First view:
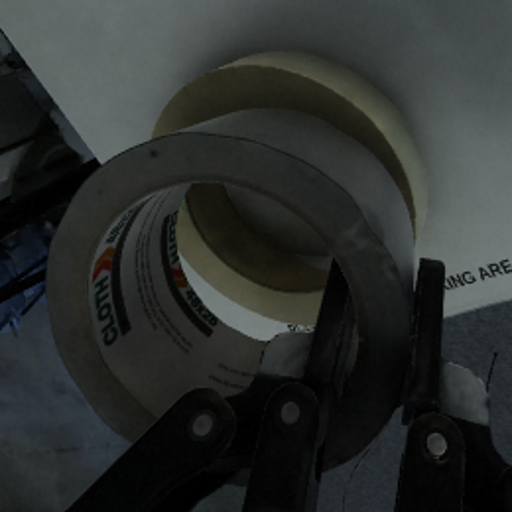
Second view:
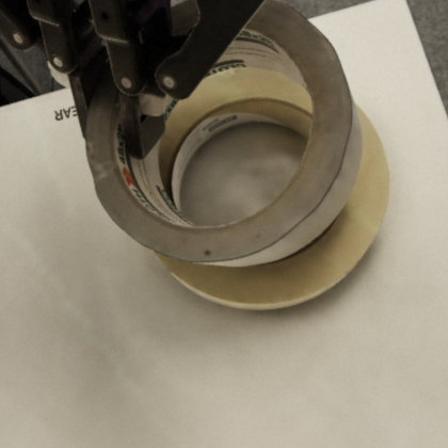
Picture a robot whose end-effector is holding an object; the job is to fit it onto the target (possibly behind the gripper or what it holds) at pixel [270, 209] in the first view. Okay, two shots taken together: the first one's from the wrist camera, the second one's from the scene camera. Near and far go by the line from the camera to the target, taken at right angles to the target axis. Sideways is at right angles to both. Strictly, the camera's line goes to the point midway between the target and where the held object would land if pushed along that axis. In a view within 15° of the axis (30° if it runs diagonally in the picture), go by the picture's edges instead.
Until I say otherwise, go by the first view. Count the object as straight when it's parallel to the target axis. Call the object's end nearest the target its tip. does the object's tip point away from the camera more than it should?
yes
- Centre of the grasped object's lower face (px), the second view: [238, 152]
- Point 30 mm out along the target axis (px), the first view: [231, 253]
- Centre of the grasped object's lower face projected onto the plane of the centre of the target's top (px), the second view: [240, 164]
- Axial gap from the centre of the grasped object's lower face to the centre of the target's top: 0.016 m
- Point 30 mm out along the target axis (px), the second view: [253, 156]
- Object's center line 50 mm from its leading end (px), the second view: [204, 125]

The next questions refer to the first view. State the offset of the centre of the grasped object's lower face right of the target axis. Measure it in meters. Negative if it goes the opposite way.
0.010

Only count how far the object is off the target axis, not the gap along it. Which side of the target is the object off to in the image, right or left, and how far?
Right, 10 mm
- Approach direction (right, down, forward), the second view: [0.24, 0.23, 0.94]
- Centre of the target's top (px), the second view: [254, 178]
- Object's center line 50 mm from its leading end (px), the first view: [215, 323]
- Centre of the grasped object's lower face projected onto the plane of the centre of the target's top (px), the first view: [291, 223]
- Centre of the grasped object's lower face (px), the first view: [273, 246]
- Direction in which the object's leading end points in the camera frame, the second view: [0.44, 0.08, 0.90]
